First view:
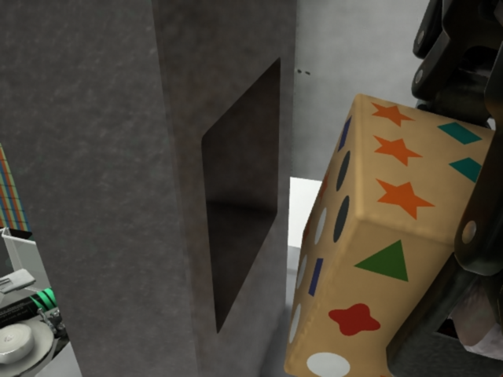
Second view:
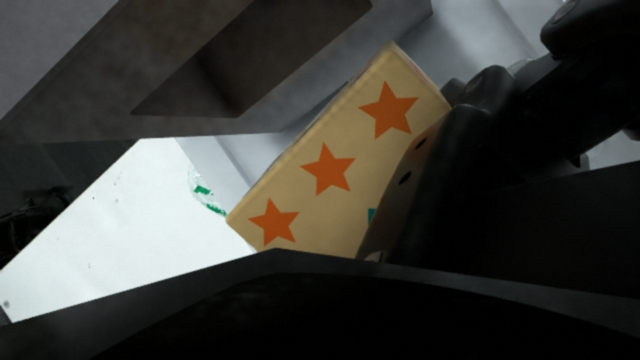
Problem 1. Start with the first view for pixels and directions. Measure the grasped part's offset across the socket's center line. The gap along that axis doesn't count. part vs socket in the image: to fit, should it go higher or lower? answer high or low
high
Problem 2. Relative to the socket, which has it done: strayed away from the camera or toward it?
away
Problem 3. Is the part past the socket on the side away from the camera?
Yes
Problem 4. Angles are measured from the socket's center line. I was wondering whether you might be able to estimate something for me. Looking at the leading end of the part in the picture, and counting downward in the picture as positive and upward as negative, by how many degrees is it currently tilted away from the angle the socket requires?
-6°
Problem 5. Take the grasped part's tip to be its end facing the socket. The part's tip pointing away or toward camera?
toward
